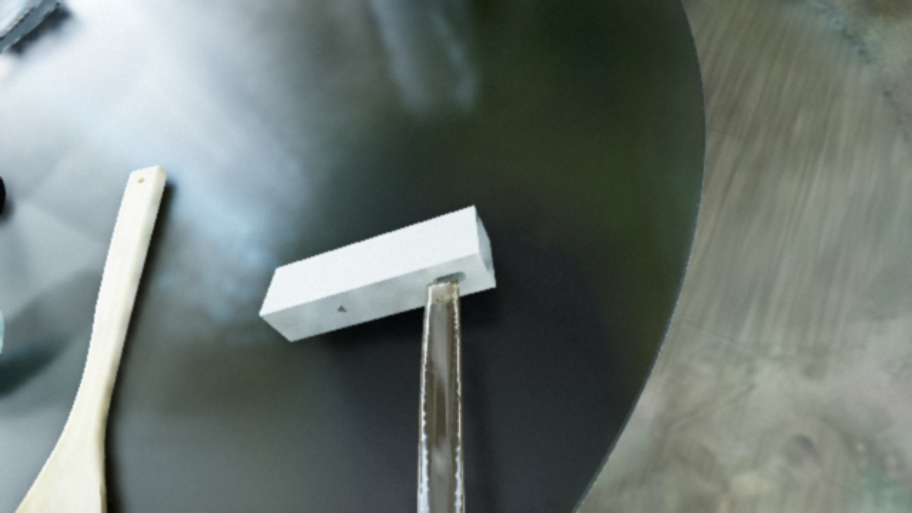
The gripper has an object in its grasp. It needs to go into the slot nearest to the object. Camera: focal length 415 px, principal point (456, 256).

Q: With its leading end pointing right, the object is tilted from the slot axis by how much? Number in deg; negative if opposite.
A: 1

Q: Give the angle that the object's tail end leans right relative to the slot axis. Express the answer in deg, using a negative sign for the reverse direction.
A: -1

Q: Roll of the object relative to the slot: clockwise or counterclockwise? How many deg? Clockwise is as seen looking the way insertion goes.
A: clockwise, 8 degrees

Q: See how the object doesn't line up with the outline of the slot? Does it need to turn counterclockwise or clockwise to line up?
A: counterclockwise

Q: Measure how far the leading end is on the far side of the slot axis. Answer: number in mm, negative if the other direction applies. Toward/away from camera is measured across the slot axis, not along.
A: -2.4

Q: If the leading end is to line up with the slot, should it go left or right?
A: right

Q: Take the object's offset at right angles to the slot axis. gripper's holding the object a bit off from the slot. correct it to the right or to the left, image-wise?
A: to the right

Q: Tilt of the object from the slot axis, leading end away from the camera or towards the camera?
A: away

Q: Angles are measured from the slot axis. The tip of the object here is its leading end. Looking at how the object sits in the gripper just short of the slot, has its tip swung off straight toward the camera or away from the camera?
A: Its tip has swung 6° away from the camera.

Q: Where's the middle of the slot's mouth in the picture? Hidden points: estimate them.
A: (449, 279)

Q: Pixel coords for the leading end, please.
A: (442, 283)

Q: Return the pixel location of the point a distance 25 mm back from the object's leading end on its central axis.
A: (442, 322)

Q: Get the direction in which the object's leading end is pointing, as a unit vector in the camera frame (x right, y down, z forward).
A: [-0.02, -0.62, 0.78]

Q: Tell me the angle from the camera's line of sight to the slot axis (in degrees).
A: 48 degrees

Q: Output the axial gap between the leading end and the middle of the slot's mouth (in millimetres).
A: 4.7 mm

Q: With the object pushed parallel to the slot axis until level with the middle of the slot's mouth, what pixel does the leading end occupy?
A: (442, 276)

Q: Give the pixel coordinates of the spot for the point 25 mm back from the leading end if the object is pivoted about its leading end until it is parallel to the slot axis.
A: (443, 326)
